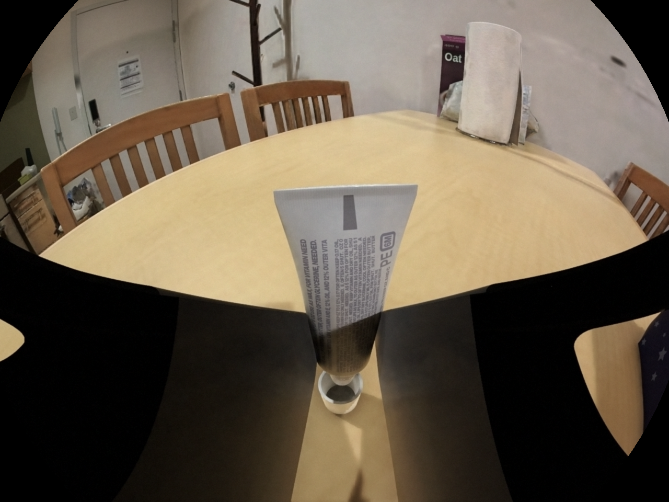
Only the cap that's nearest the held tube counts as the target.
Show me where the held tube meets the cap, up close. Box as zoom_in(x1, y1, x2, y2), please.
zoom_in(270, 320, 390, 440)
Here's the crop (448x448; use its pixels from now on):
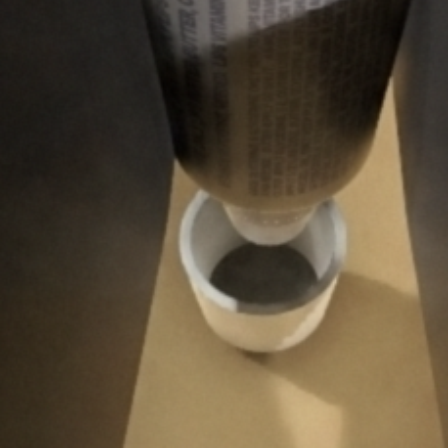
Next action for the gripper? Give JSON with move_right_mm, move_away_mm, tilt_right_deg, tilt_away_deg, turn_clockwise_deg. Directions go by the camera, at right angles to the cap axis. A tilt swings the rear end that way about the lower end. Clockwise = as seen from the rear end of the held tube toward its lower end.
{"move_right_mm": -0.5, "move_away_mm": -1.9, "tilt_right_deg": -1, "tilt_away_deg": -5, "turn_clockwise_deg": 0}
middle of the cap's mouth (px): (263, 238)
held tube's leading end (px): (269, 214)
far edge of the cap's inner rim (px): (264, 175)
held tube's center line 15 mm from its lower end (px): (273, 129)
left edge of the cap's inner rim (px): (190, 236)
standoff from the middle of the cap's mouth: 1.2 mm
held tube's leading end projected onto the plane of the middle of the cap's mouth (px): (269, 219)
